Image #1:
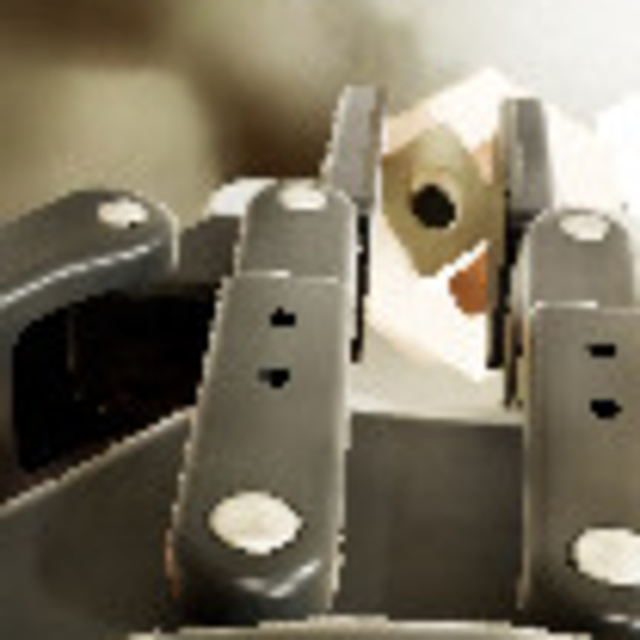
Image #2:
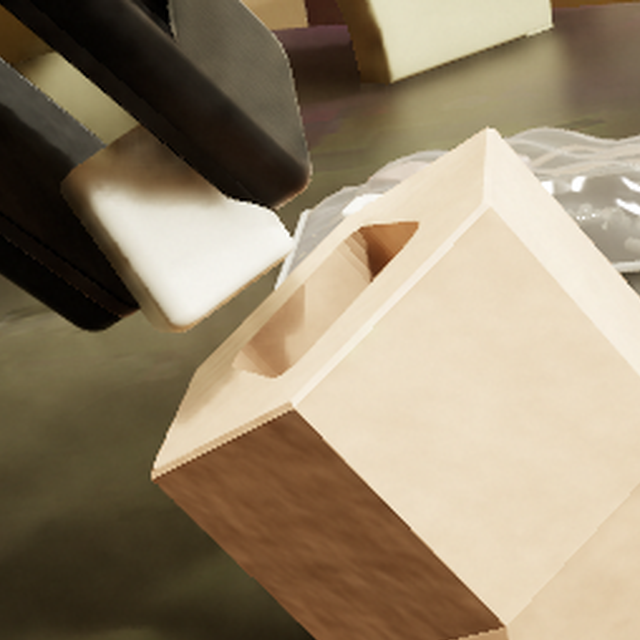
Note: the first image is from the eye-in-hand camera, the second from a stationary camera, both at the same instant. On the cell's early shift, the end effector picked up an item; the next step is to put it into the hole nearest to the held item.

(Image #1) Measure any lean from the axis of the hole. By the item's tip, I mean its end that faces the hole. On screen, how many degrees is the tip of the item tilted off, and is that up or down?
7°, down
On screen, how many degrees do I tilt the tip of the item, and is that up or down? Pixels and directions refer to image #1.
7°, up
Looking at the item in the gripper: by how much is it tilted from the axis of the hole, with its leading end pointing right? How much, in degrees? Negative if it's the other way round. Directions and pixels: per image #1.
-7
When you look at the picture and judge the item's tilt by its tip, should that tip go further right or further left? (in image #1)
The tip should go further right.
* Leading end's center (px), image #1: (431, 217)
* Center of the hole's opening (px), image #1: (481, 224)
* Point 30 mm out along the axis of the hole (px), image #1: (467, 216)
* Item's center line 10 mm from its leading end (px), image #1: (433, 206)
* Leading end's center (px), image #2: (226, 292)
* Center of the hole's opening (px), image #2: (321, 296)
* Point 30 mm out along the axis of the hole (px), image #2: (94, 54)
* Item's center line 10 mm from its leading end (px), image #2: (164, 204)
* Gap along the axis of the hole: 6.1 mm
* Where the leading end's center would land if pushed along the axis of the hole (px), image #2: (269, 338)
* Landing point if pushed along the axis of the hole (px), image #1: (435, 219)
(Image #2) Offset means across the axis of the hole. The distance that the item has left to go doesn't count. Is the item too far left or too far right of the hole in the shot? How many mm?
Left, 6.3 mm
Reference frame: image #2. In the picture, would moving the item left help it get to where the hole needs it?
No
